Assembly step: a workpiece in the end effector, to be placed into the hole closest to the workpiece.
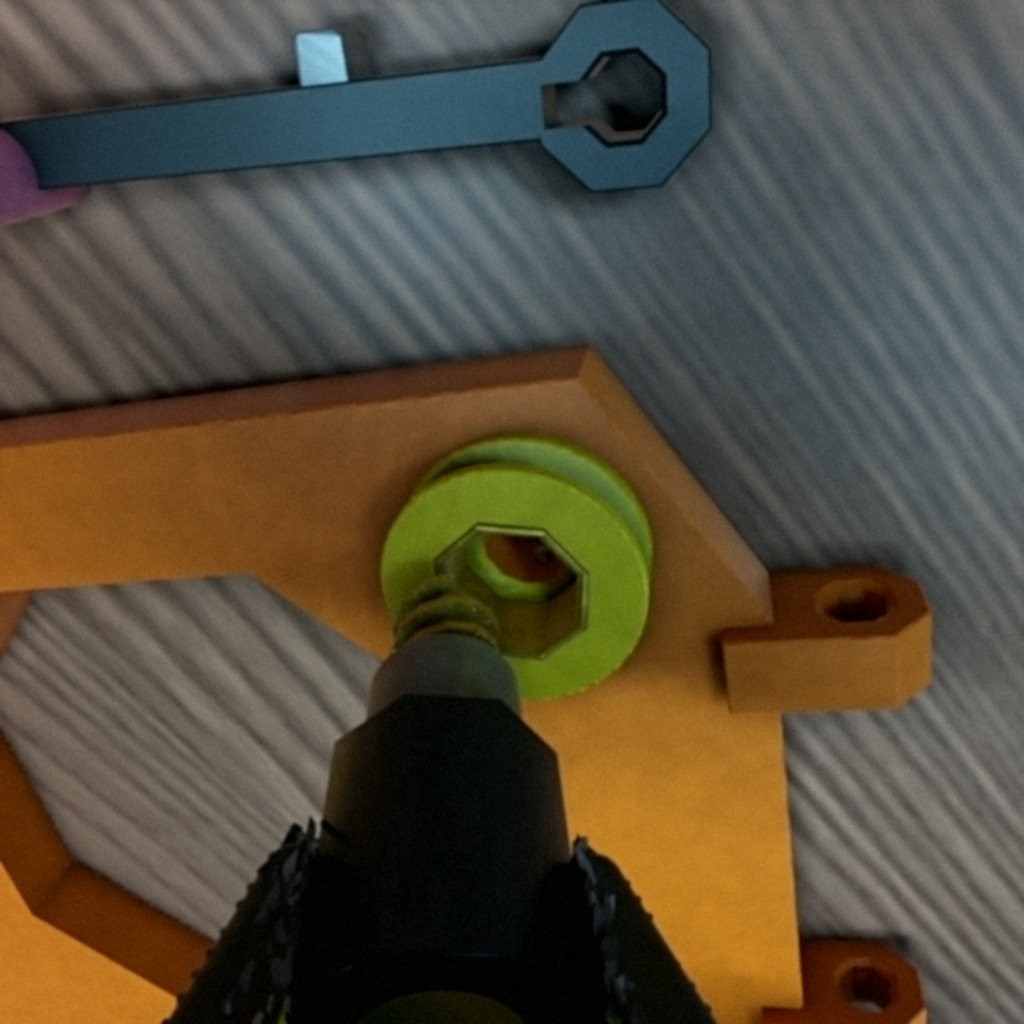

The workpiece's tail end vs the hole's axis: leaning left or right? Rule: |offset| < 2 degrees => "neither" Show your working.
Leading end at (446, 612)
50 mm back along its center line: (440, 1002)
If it were straight, that would be at (280, 991)
The difference has a component of 153.0 px right
At about 13.64 px/mm, that's 153.0 / 13.64 = 11.2 mm
Its tail end leans asin(11.2 / 50) = 13° that way, so its leading end points left
Answer: right
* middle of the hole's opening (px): (510, 595)
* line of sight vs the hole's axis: 35 degrees
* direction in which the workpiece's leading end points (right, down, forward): [-0.05, -0.47, 0.88]
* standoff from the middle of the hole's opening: 5.1 mm
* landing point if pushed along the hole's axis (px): (456, 589)
